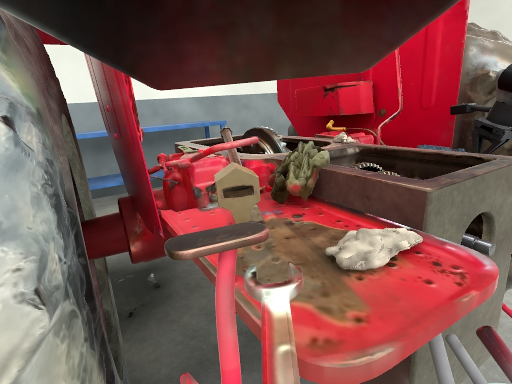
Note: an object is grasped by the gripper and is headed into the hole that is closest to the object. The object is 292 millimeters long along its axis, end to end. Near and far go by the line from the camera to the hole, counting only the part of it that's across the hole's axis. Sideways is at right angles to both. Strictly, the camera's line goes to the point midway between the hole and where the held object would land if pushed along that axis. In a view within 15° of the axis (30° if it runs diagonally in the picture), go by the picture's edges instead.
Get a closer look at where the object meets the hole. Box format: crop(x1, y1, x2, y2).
crop(140, 120, 400, 380)
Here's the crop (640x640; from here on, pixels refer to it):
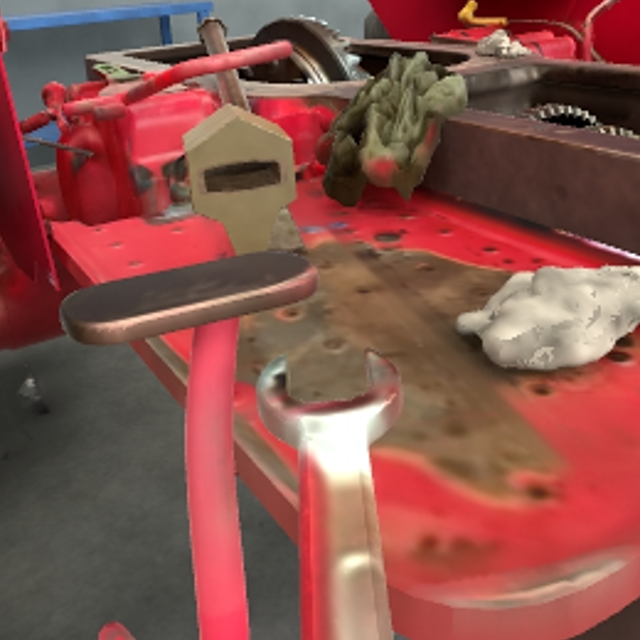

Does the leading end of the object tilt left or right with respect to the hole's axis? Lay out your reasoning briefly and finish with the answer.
Leading end at (326, 361)
50 mm back along its center line: (336, 499)
If it were straight, that would be at (386, 488)
The difference has a component of 49.8 px left
At about 5.15 px/mm, that's 49.8 / 5.15 = 9.7 mm
Its rear end leans asin(9.7 / 50) = 11° that way, so its leading end points right
Answer: Right

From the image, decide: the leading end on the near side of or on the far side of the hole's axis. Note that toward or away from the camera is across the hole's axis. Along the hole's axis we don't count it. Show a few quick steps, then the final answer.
Leading end at (326, 361), hole at (242, 176)
Gap along the axis ≈ 203.0 mm
Pushed straight in, it lands at (237, 169)
Its miss has a component of 8.6 px to the near side
Scale that way ≈ 1.82 px/mm
Offset = 8.6 / 1.82 = 4.7 mm
Answer: Near side
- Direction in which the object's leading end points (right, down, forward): [0.02, -0.30, 0.95]
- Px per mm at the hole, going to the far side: 1.8
